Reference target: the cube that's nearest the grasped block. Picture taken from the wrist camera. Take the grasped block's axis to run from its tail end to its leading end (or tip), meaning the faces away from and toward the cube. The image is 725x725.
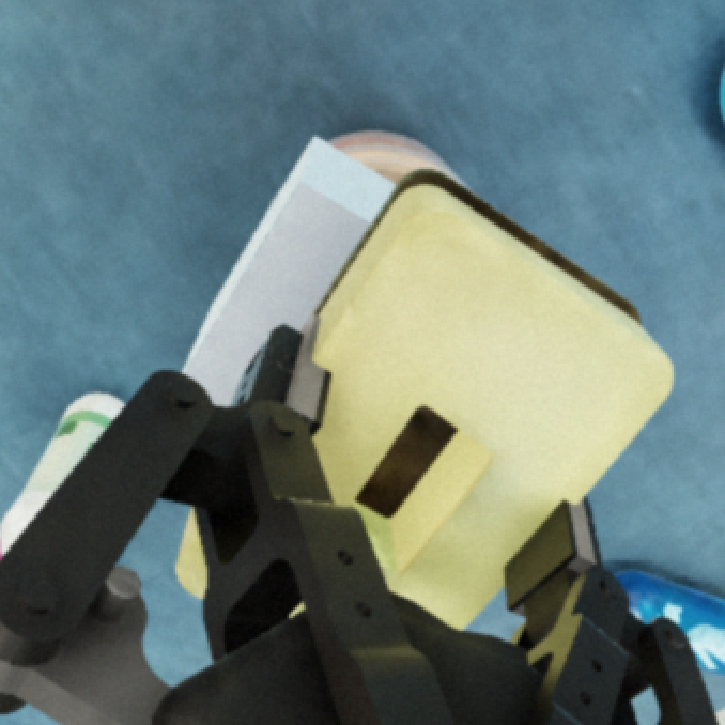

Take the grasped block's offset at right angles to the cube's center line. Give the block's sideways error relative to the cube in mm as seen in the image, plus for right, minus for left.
+14.4 mm
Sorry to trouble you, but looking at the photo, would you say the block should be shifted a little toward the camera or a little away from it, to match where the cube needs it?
toward
